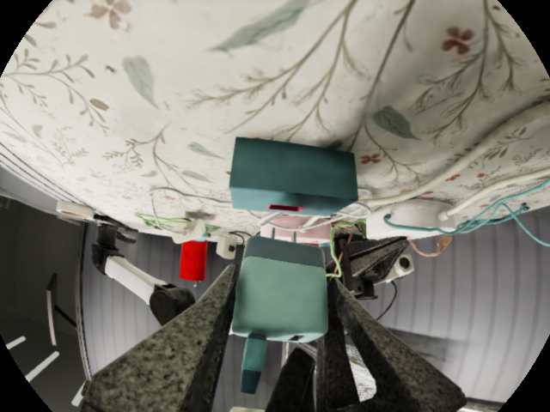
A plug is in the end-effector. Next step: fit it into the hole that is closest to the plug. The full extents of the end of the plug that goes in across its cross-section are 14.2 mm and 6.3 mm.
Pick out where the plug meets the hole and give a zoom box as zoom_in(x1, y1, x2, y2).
zoom_in(180, 170, 340, 330)
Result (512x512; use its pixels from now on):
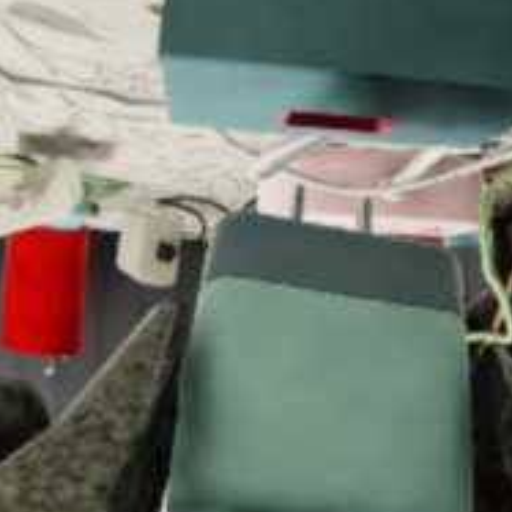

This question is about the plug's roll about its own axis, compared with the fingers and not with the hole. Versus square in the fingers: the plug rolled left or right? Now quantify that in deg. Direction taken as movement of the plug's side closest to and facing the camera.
Right, 3 deg

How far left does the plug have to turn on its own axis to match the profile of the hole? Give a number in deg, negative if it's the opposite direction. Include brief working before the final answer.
Across its leading end, its midline runs from (294, 190) to (367, 204)
Matched to the hole, that would run from (294, 191) to (367, 203)
So it's rolled about 2° right
Answer: 2

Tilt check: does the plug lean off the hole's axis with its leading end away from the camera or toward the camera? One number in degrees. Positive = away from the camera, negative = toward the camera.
32

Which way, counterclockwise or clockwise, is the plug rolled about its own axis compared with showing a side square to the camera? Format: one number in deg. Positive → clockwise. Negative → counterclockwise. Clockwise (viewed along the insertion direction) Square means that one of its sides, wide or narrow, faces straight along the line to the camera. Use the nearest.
13
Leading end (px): (331, 197)
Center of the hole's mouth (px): (336, 122)
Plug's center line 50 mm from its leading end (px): (316, 457)
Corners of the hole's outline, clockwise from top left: (291, 111), (391, 119), (376, 133), (283, 125)
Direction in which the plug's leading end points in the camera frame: [0.06, -0.68, 0.73]
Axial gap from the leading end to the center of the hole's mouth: 14.2 mm
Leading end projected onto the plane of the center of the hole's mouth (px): (333, 123)
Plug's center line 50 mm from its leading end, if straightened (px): (318, 462)
